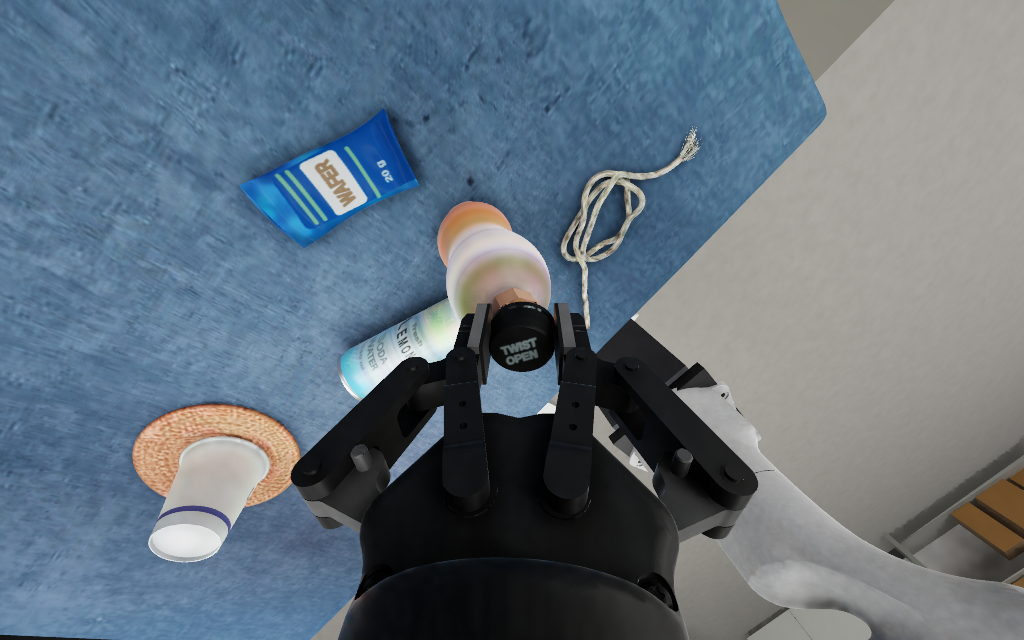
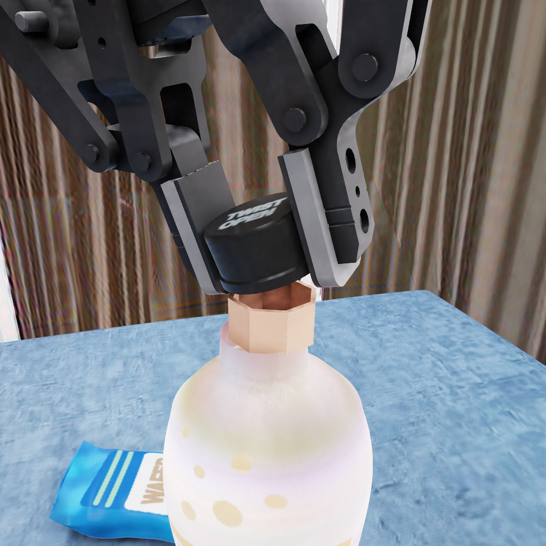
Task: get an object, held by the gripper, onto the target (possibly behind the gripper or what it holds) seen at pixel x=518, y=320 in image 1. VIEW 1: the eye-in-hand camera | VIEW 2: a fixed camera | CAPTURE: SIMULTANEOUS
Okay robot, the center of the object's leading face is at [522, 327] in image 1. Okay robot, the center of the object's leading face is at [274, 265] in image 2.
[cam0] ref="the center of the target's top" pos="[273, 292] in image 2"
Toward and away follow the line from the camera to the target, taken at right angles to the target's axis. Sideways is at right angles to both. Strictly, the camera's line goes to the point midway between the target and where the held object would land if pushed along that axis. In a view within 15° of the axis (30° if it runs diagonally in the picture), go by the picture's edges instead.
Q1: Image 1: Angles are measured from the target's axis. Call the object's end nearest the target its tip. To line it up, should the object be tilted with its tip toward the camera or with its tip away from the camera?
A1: Tilt it 3.5° with its tip away from the camera.
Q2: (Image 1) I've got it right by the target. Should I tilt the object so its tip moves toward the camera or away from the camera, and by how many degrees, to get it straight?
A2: Tip away from the camera, 3.5°
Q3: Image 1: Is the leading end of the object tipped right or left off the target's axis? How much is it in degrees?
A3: 19.2° right
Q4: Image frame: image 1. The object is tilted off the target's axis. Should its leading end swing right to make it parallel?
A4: No
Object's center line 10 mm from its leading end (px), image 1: [522, 340]
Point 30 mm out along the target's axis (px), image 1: [535, 350]
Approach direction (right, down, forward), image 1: [-0.23, -0.45, 0.86]
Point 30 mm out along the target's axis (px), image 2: [274, 194]
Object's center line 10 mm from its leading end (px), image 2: [263, 234]
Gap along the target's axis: 8.7 mm
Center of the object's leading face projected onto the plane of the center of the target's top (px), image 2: [273, 292]
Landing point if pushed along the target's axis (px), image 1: [518, 319]
